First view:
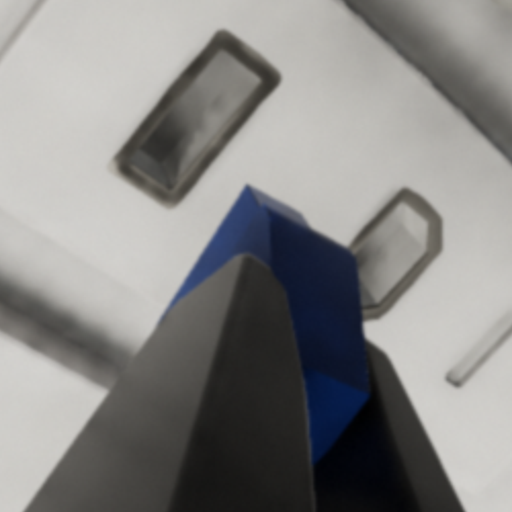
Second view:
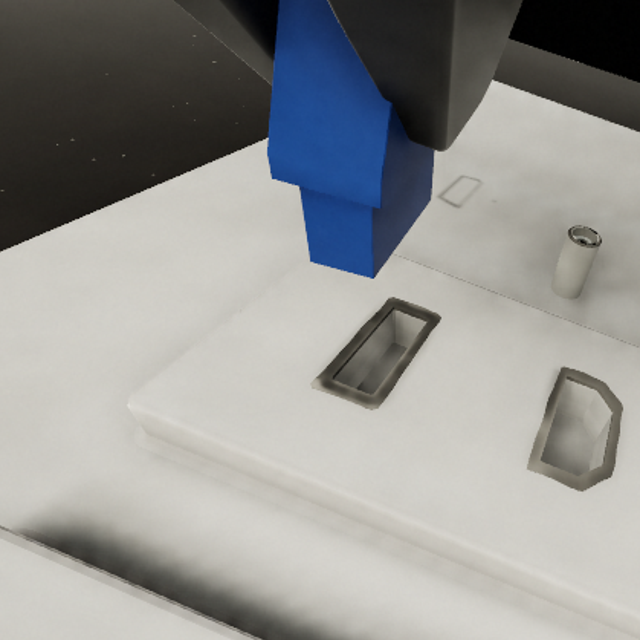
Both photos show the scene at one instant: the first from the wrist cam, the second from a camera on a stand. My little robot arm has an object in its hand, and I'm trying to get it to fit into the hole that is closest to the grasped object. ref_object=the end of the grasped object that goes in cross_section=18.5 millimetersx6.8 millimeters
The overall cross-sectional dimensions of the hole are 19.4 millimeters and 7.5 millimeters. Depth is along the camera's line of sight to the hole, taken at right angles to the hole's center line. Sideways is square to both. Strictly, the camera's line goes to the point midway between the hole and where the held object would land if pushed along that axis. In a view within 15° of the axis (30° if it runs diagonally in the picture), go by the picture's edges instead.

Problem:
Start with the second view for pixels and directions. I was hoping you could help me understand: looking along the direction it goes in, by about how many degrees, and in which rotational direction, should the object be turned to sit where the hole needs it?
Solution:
8° clockwise
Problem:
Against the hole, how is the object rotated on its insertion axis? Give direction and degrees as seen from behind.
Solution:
Anticlockwise 8°
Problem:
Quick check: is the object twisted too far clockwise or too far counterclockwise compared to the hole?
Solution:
counterclockwise
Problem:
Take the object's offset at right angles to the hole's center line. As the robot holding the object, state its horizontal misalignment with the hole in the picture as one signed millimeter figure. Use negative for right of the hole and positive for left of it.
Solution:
+0.6 mm
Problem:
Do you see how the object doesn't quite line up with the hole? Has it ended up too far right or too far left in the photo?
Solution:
It's ended up too far left.
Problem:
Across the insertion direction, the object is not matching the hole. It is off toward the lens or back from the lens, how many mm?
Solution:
Toward the lens, 6.7 mm.
